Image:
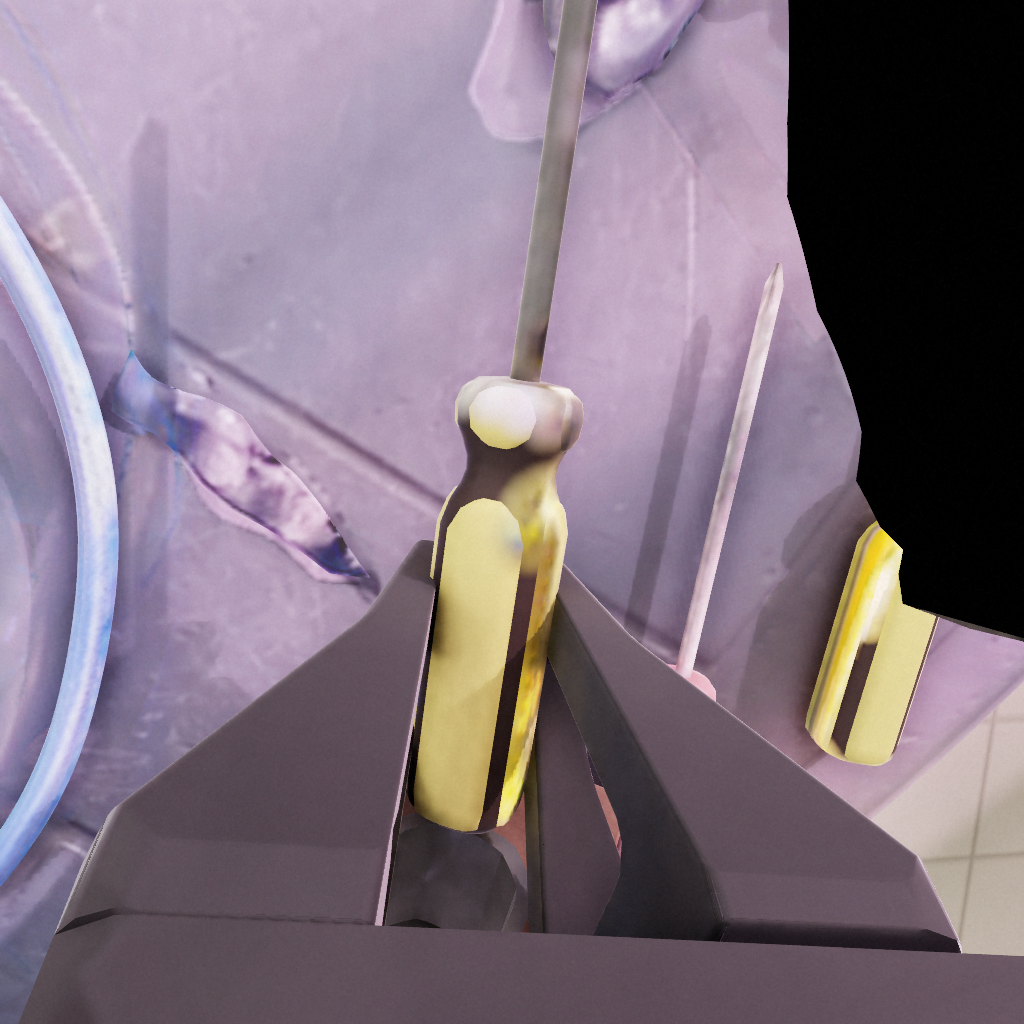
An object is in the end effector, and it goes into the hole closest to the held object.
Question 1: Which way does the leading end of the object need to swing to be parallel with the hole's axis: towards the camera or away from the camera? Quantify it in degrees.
Away, 16.3°
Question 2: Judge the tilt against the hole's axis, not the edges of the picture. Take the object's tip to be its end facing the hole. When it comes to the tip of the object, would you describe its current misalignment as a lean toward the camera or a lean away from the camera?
Toward
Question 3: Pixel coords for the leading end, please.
(461, 812)
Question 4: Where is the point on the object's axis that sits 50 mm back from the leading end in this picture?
(508, 492)
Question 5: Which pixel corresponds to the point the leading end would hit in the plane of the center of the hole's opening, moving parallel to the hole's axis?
(448, 856)
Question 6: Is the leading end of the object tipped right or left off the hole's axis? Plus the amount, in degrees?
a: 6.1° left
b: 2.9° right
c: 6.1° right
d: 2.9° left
c
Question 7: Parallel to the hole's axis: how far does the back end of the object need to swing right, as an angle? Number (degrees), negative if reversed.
6.1
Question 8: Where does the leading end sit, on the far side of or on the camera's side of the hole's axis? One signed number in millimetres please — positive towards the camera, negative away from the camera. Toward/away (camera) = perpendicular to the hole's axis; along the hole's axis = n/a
-5
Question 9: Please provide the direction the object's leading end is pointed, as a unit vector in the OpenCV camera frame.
[-0.14, 0.96, 0.24]
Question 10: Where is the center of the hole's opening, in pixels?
(444, 887)
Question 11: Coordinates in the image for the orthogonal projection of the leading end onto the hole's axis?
(456, 842)
